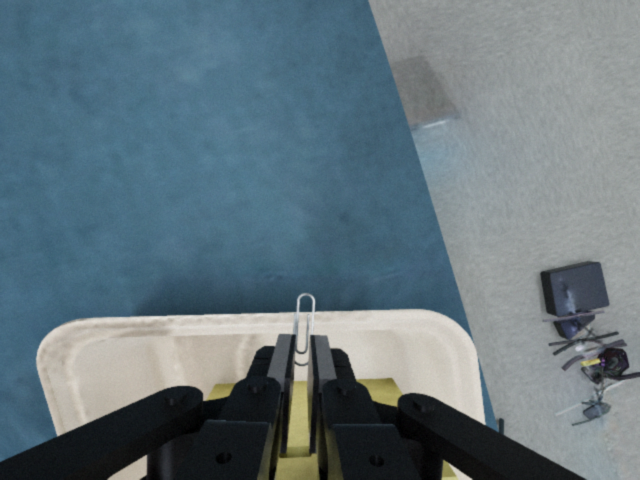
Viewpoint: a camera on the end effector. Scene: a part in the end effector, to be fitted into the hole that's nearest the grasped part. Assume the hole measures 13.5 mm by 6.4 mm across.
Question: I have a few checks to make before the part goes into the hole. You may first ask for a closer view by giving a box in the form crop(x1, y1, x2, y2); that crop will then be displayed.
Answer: crop(200, 270, 410, 480)
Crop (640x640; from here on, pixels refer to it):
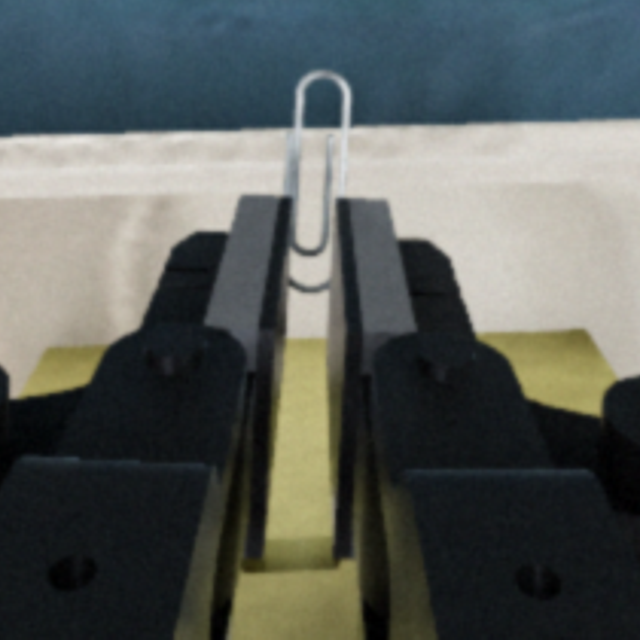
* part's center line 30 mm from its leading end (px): (321, 70)
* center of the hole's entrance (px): (290, 554)
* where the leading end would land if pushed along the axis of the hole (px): (310, 556)
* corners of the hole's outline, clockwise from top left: (240, 540), (340, 536), (342, 568), (237, 574)
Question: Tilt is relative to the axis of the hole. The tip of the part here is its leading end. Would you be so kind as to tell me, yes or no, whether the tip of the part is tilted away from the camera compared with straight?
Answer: Yes
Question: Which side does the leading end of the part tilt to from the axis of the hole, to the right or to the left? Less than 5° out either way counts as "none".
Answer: none
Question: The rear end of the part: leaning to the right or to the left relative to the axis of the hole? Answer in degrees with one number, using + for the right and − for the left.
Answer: 3.5
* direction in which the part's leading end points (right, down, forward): [-0.06, 0.99, 0.13]
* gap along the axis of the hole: 34 mm
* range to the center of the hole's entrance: 15.3 cm
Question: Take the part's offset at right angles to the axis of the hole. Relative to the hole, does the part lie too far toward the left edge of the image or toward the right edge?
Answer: It lies too far toward the right edge.
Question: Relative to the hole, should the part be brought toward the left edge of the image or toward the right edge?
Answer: It should be brought toward the left edge.
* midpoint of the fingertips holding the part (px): (309, 295)
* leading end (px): (308, 293)
